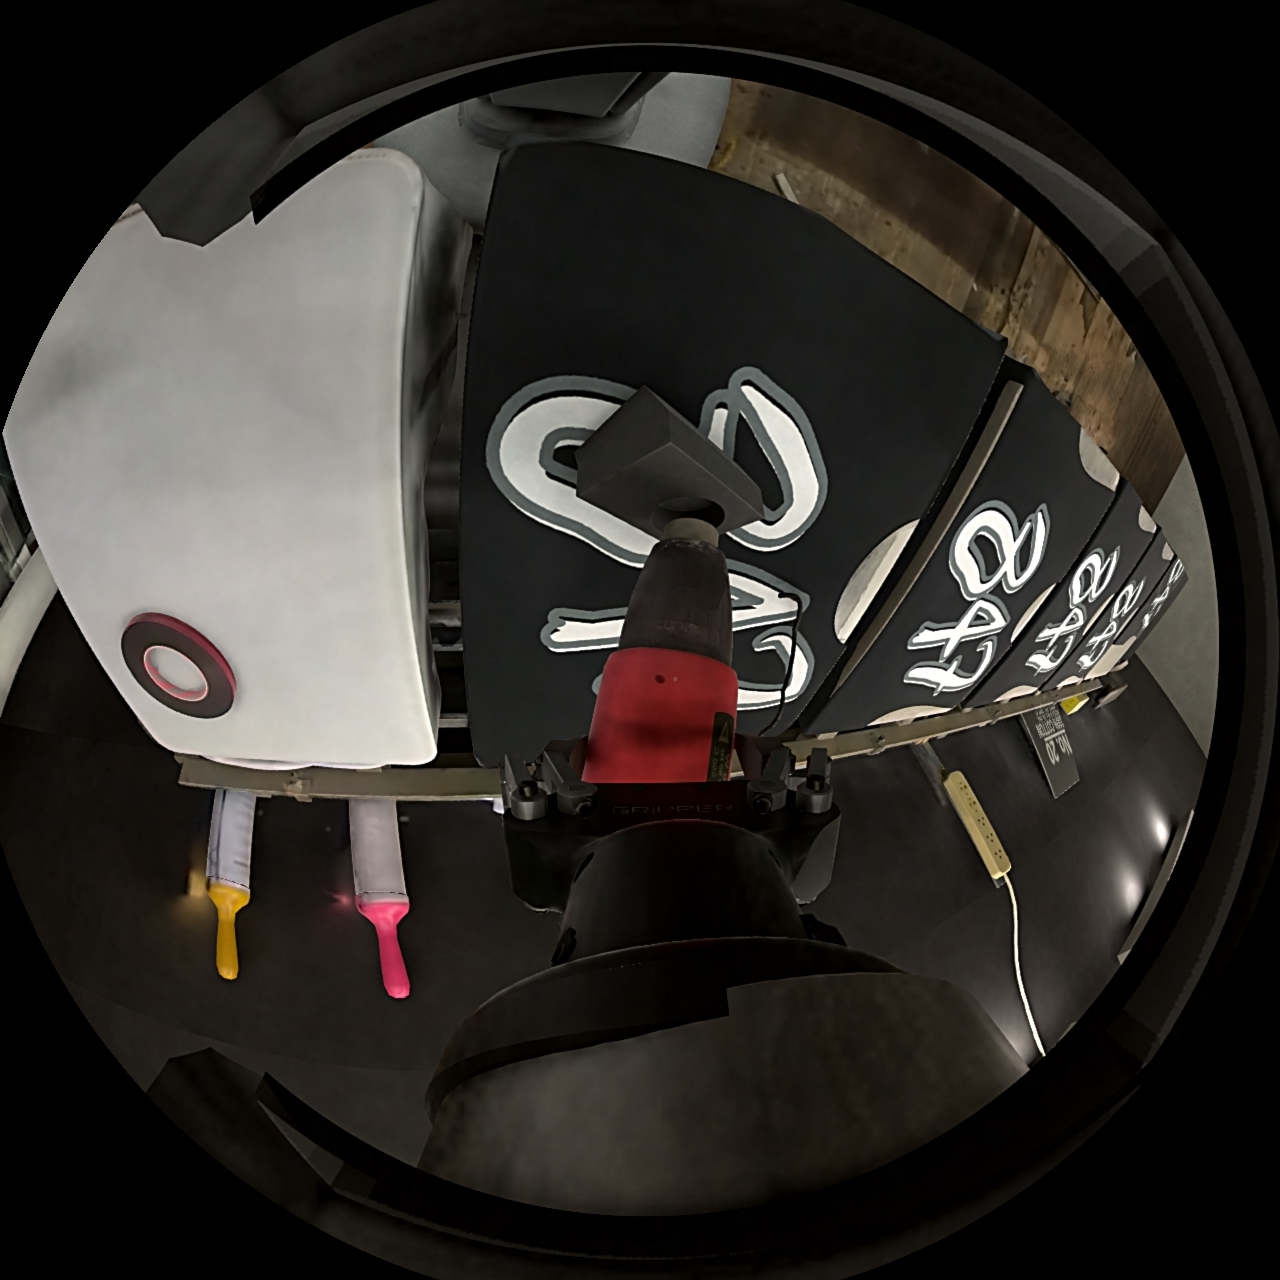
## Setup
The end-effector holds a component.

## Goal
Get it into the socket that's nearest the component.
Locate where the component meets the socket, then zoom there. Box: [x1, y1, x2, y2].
[460, 310, 890, 740]
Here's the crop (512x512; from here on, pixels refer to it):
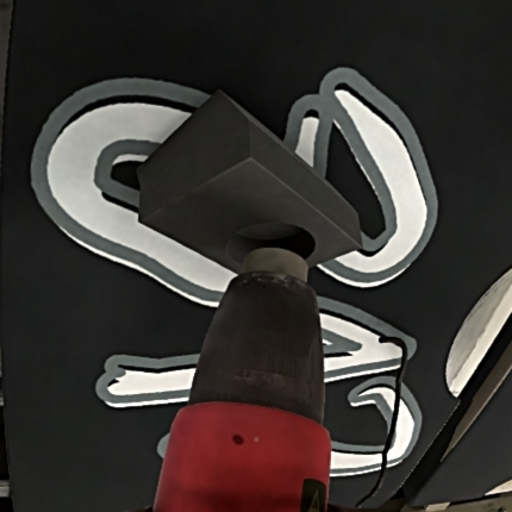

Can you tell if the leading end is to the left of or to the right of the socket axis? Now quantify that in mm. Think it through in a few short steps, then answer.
Leading end at (275, 264), socket at (271, 247)
Gap along the axis ≈ 15.9 mm
Pushed straight in, it lands at (274, 237)
Its miss has a component of 3.6 px to the right
Scale that way ≈ 1.94 px/mm
Offset = 3.6 / 1.94 = 1.9 mm
So: Right, 1.9 mm

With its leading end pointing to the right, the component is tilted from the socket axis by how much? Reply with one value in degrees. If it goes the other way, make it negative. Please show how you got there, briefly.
Leading end at (275, 264)
50 mm back along its center line: (263, 357)
If it were straight, that would be at (281, 358)
The difference has a component of 18.0 px to the left
At about 2.17 px/mm, that's 18.0 / 2.17 = 8.3 mm
Its rear end leans asin(8.3 / 50) = 10° that way, so its leading end points to the right
So: 10

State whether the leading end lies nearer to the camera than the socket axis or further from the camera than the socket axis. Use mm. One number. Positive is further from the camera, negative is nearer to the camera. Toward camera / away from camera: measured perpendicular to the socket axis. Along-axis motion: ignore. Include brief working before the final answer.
Leading end at (275, 264), socket at (271, 247)
Gap along the axis ≈ 15.9 mm
Pushed straight in, it lands at (274, 237)
Its miss has a component of 10.0 px nearer to the camera
Scale that way ≈ 1.02 px/mm
Offset = 10.0 / 1.02 = 9.8 mm
So: -9.8
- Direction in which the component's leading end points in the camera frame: [0.16, -0.95, 0.27]
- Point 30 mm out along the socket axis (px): (274, 298)
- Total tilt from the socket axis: 10°
